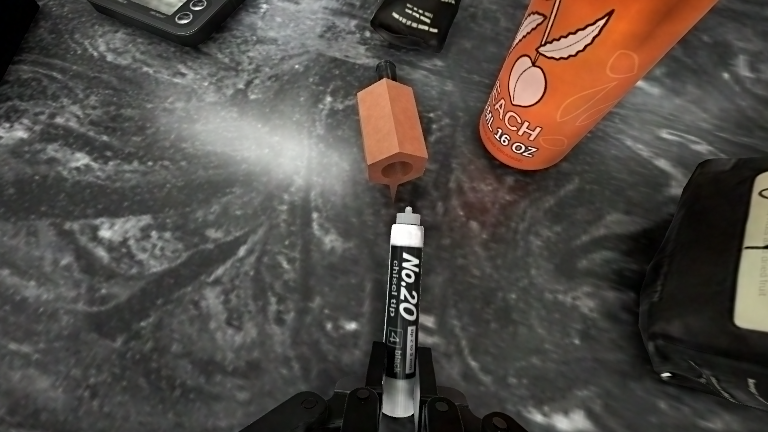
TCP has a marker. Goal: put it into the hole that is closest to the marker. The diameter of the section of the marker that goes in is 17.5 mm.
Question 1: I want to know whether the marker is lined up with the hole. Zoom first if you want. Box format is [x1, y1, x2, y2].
[270, 110, 530, 370]
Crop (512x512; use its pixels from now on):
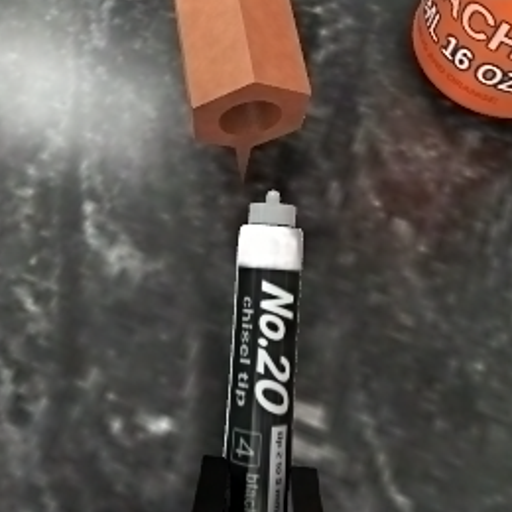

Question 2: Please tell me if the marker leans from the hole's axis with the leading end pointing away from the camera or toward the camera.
Toward

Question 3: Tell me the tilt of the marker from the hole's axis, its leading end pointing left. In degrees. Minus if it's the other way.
-14

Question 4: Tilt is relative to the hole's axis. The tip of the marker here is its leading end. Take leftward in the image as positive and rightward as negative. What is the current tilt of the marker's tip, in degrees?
-14°
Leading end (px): (273, 190)
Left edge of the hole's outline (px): (218, 125)
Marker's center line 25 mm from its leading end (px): (268, 282)
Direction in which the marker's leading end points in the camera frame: [0.07, -0.99, 0.10]
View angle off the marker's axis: 82°
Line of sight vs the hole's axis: 60°
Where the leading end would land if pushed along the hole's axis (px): (259, 117)
